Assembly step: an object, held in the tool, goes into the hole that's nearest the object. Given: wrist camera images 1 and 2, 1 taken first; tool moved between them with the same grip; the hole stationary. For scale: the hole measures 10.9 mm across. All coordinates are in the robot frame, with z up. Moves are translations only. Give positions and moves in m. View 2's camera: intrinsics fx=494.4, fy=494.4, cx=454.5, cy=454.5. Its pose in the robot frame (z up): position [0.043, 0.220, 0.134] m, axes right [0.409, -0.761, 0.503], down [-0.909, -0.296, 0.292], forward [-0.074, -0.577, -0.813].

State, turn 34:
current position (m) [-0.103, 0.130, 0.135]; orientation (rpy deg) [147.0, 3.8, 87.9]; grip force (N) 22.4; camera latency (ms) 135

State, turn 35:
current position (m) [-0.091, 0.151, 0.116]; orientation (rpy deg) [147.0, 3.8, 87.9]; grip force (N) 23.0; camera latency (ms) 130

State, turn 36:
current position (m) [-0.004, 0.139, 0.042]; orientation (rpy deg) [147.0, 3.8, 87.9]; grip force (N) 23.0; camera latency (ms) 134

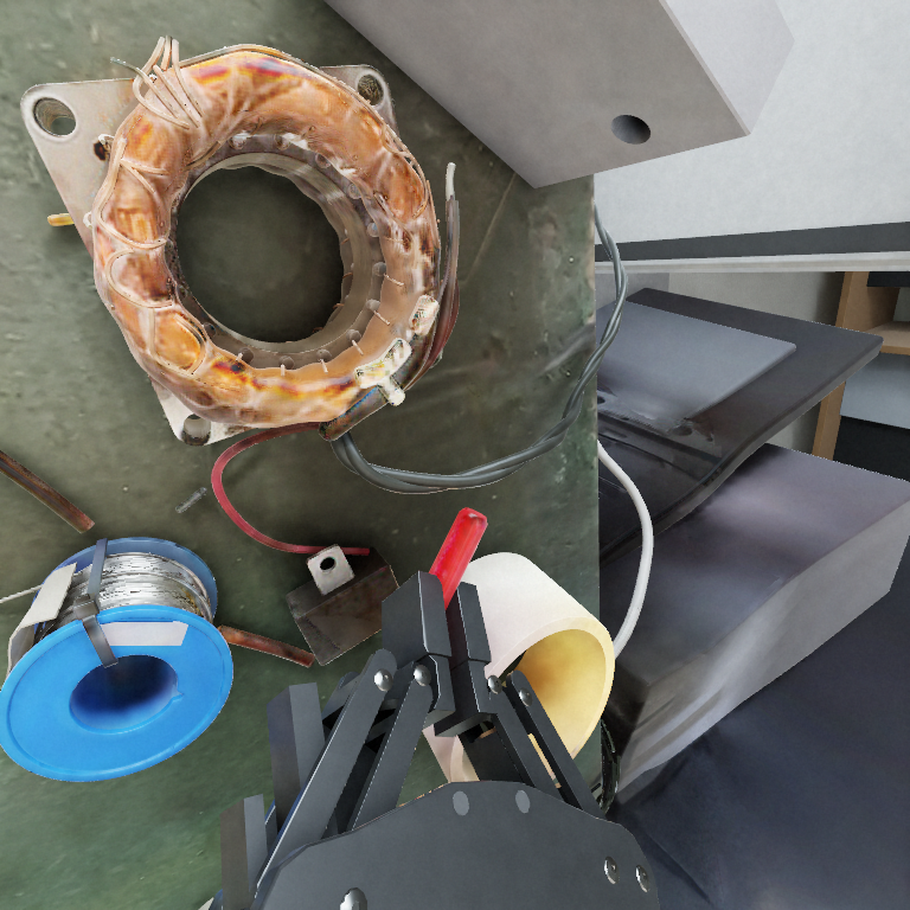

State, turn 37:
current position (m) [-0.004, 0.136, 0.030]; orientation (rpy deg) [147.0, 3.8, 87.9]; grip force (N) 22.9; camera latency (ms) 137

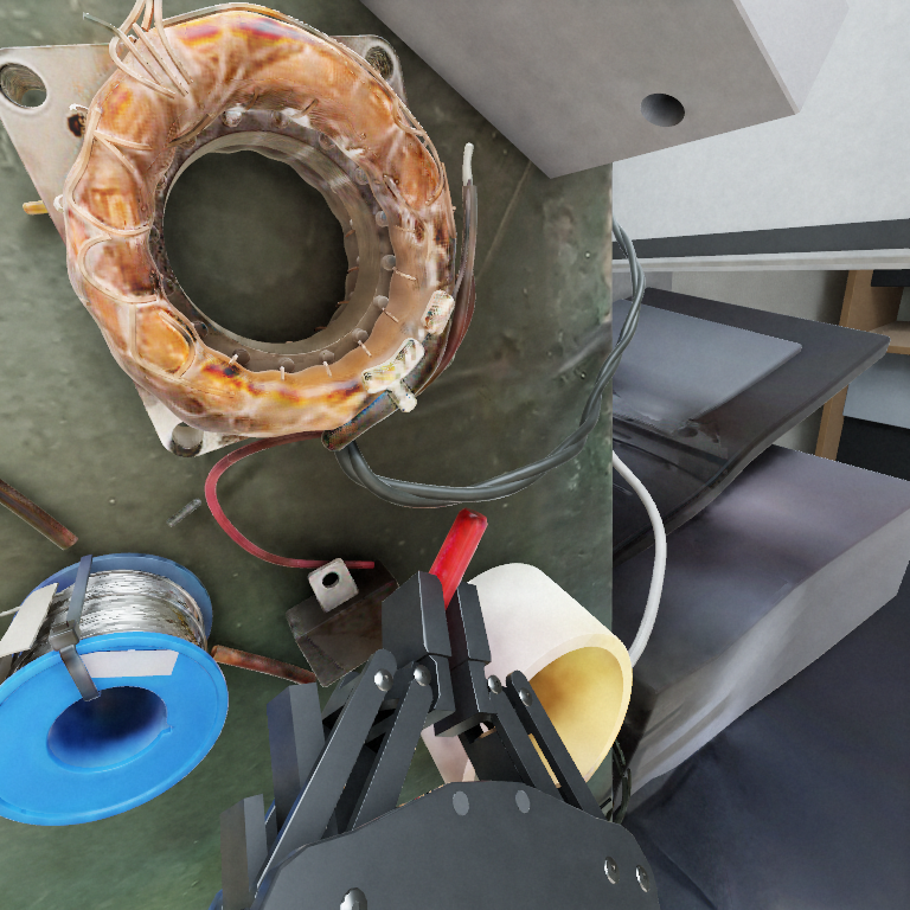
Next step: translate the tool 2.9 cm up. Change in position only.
[0.000, 0.000, 0.029]

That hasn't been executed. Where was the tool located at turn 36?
[-0.004, 0.139, 0.042]
